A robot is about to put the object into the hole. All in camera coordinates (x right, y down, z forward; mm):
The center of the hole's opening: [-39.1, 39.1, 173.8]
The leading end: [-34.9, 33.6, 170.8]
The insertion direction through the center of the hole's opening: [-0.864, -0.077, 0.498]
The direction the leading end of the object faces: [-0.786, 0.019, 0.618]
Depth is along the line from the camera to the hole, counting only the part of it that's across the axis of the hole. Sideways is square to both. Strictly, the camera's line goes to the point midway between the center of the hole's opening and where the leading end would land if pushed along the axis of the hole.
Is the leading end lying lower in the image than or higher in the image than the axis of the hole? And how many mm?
Higher, 5 mm
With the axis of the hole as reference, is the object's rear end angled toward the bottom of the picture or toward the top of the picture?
Up
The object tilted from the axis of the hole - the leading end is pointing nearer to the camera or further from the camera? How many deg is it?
Further, 10°
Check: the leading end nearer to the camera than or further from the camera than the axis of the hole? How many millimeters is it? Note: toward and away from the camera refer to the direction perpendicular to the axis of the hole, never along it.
Nearer, 2 mm
